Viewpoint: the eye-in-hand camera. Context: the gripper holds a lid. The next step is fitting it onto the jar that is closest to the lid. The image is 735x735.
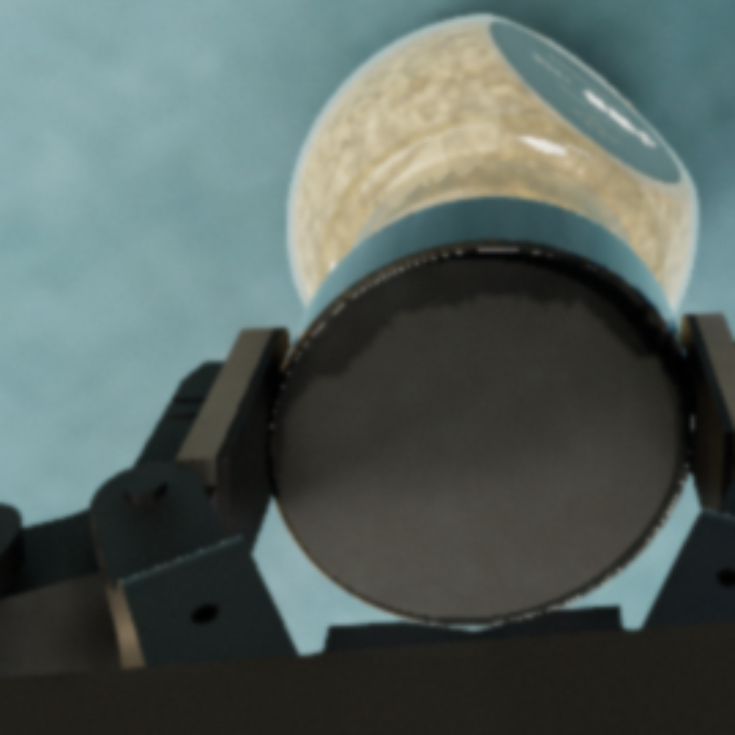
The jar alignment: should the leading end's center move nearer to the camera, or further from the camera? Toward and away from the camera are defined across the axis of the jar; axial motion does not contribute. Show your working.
Leading end at (490, 376), jar at (490, 332)
Gap along the axis ≈ 25.0 mm
Pushed straight on, it lands at (494, 304)
Its miss has a component of 28.2 px nearer to the camera
Scale that way ≈ 4.7 px/mm
Offset = 28.2 / 4.7 = 6.0 mm
Final answer: Further
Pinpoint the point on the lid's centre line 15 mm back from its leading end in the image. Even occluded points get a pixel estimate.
(488, 429)
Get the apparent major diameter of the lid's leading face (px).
393 px
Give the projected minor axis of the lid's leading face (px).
349 px
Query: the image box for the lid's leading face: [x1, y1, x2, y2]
[290, 195, 679, 548]
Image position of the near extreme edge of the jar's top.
(500, 184)
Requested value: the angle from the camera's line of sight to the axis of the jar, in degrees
30 degrees
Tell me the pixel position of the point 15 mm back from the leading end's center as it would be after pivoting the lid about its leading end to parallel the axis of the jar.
(486, 430)
